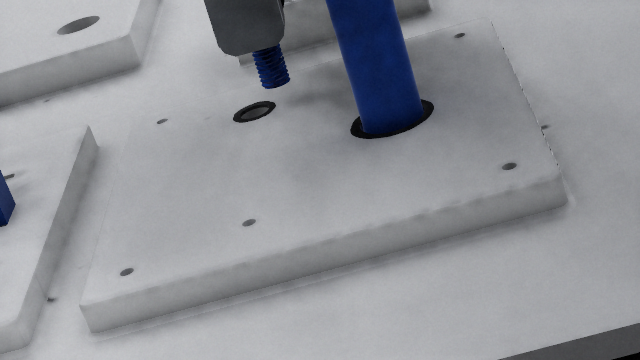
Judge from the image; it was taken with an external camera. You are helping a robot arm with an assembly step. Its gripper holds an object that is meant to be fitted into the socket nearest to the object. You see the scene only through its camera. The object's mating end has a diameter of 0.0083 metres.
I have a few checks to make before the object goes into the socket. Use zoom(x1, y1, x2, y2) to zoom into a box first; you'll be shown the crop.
zoom(210, 30, 340, 160)
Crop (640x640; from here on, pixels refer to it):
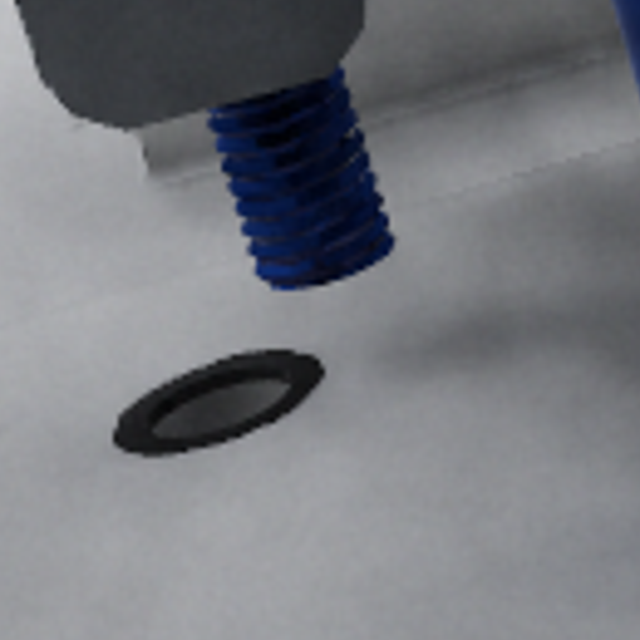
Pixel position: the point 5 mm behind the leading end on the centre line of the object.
(300, 181)
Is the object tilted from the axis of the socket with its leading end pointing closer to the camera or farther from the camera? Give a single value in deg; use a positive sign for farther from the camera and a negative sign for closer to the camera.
-1
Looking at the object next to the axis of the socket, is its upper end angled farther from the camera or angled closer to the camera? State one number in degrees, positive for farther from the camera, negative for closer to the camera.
+1
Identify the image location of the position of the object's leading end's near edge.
(334, 283)
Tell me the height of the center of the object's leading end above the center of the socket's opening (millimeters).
6.4 mm
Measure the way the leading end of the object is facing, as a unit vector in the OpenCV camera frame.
[0.28, 0.88, 0.39]
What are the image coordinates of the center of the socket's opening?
(218, 401)
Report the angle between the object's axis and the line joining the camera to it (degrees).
72°
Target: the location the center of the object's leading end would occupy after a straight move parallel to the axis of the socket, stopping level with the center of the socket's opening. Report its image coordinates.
(359, 361)
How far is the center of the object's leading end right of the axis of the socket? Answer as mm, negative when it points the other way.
+8.4
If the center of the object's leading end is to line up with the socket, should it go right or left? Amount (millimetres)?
Left, 8.4 mm
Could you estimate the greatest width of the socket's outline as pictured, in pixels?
154 px
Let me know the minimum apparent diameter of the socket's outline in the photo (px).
54 px
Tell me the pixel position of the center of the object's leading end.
(326, 261)
